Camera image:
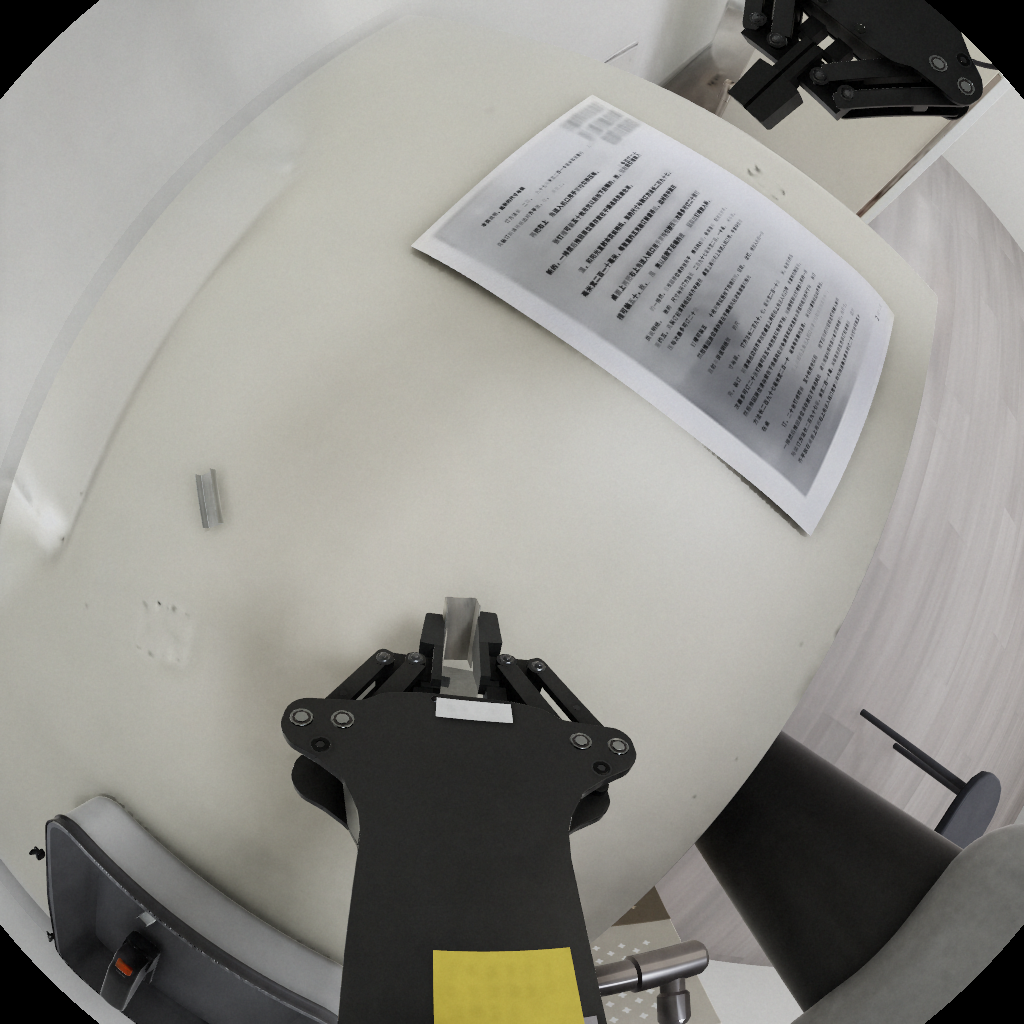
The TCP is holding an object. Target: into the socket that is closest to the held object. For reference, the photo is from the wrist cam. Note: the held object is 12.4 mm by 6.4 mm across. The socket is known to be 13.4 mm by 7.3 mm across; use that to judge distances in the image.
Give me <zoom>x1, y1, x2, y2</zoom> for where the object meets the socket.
<zoom>380, 590, 520, 730</zoom>
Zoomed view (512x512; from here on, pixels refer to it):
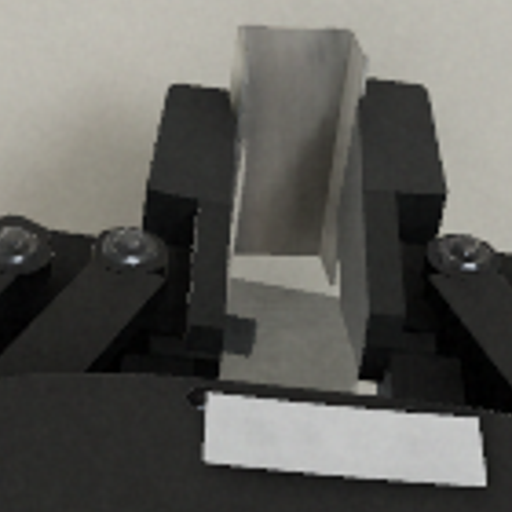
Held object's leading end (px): (271, 269)
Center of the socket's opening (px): (195, 327)
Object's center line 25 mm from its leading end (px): (299, 64)
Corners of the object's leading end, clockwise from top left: (209, 252), (322, 253), (334, 286), (218, 286)
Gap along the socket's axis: 9.7 mm
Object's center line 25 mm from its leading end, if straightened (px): (299, 63)
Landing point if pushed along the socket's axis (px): (262, 342)

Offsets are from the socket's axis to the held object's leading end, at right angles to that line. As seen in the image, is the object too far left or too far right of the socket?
Too far right

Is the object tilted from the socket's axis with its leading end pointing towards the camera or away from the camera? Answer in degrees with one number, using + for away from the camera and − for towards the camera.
1

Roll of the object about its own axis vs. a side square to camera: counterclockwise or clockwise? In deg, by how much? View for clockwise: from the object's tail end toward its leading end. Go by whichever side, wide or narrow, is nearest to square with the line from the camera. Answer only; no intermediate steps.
Counterclockwise, 14°

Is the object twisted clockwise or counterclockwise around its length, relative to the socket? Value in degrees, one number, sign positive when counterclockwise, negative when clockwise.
19

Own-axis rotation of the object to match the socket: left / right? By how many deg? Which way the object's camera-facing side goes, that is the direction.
Left, 19°

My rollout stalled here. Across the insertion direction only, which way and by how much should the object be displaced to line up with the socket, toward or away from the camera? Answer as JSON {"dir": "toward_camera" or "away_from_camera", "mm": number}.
{"dir": "away_from_camera", "mm": 1.2}

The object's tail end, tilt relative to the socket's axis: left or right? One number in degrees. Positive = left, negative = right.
0
